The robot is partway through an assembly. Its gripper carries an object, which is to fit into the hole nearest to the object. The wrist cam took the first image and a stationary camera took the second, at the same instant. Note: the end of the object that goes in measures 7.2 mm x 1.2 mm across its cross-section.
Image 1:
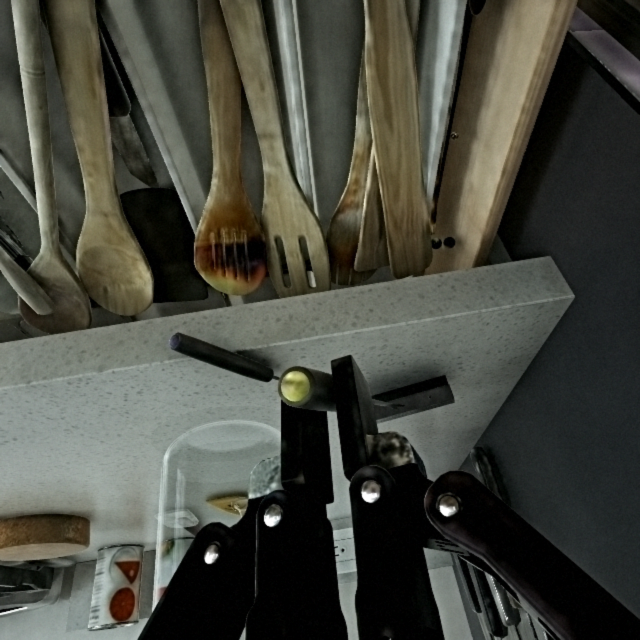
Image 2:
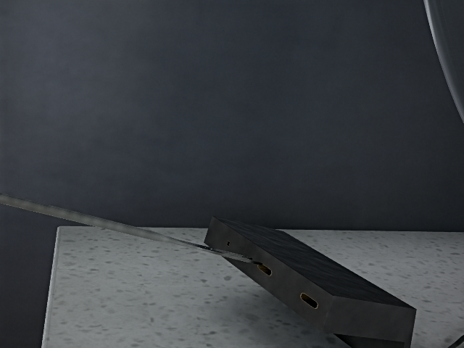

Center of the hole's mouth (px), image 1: (397, 406)
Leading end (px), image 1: (400, 407)
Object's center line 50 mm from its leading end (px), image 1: (390, 405)
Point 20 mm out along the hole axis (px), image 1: (393, 404)
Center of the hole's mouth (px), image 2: (264, 269)
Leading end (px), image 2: (256, 261)
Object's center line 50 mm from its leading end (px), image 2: (119, 227)
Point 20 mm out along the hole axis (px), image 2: (212, 259)
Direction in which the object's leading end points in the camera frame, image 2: [0.80, 0.27, 0.54]
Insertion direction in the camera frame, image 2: [0.82, 0.22, 0.52]
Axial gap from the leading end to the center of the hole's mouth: 2 mm
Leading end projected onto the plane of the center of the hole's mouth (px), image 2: (262, 262)
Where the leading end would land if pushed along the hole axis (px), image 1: (400, 407)
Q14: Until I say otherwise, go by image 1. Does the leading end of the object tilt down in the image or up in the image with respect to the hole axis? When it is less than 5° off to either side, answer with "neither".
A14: neither
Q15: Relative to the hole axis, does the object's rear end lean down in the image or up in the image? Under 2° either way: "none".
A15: Down
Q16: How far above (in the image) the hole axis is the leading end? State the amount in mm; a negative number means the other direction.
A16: -1
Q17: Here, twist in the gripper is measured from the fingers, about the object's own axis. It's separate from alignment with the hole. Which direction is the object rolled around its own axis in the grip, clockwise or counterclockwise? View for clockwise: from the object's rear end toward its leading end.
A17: Counterclockwise
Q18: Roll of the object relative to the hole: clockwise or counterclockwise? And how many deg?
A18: Counterclockwise, 6°
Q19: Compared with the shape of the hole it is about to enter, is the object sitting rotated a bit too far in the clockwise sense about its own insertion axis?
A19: No
